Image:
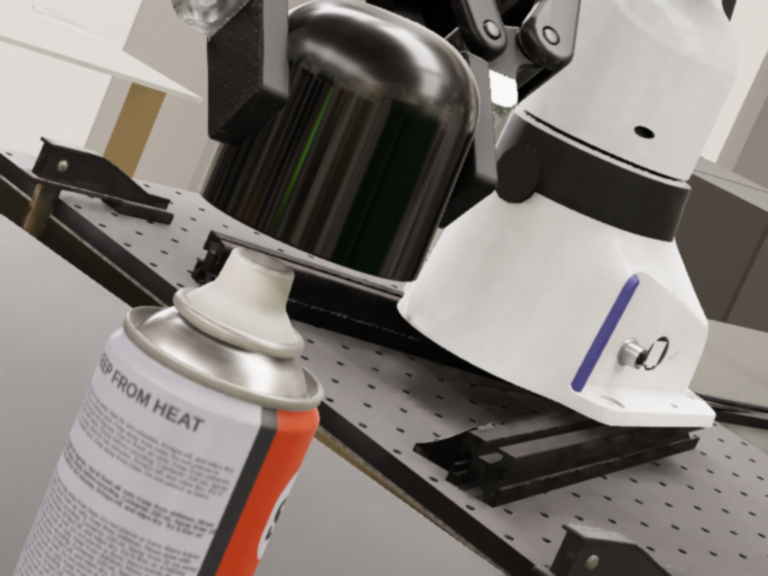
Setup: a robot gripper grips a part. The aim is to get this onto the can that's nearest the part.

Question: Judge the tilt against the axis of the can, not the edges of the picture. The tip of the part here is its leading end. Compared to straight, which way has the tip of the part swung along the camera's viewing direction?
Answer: Toward the camera
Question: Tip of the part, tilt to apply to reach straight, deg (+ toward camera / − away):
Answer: -2°
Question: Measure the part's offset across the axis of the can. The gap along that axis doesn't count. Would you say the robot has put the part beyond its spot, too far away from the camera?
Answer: No
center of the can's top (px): (264, 260)
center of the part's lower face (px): (307, 234)
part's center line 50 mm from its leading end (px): (392, 28)
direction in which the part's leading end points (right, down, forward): [-0.38, 0.91, 0.15]
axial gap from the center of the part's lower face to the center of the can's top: 10.9 mm
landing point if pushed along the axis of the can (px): (289, 277)
